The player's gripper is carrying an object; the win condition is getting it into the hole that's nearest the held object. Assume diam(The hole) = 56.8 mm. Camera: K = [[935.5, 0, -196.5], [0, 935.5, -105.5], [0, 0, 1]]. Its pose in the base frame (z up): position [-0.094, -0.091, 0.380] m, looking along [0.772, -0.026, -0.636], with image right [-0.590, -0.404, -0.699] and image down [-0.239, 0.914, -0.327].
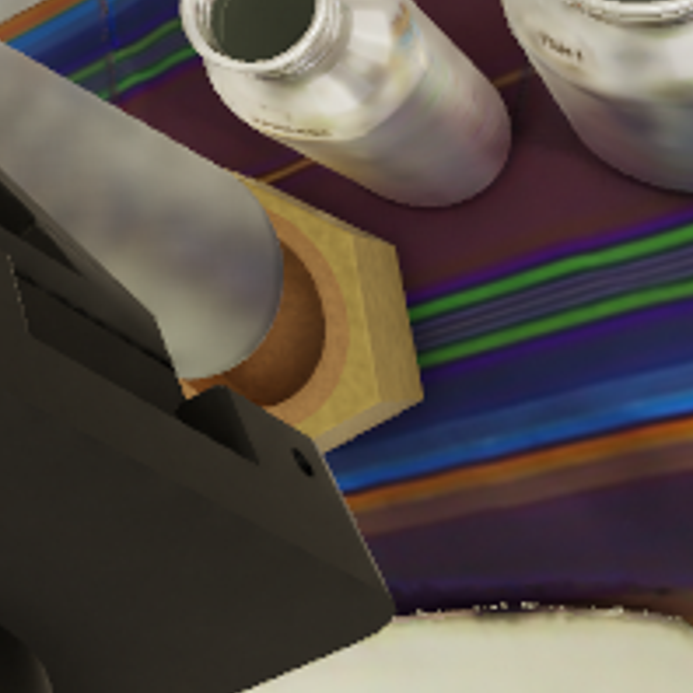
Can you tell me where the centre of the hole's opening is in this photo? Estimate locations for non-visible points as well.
(230, 309)
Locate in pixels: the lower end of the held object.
(180, 265)
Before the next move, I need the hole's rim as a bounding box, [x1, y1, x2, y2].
[147, 217, 325, 408]
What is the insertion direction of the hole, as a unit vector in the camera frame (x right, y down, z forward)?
[0.70, 0.33, 0.64]
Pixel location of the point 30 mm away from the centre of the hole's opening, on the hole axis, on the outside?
(190, 305)
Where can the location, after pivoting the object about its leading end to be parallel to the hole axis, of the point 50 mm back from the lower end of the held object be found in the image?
(79, 247)
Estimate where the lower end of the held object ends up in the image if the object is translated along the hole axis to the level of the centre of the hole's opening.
(303, 285)
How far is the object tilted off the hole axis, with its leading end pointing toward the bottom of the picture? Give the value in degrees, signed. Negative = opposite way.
8
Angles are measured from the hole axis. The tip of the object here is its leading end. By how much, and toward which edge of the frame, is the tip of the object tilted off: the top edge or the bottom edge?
8° toward the bottom edge
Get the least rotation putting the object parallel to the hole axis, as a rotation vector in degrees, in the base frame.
[-5, -8, 0]
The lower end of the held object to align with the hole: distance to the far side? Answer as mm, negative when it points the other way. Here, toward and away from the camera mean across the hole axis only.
22.6
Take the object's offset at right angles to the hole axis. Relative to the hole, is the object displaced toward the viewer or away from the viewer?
Toward the viewer
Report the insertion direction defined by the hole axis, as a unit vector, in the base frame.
[0.00, 0.00, -1.00]
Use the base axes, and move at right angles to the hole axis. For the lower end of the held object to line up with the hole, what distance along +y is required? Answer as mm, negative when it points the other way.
18.4
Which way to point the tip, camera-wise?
Away from the camera.
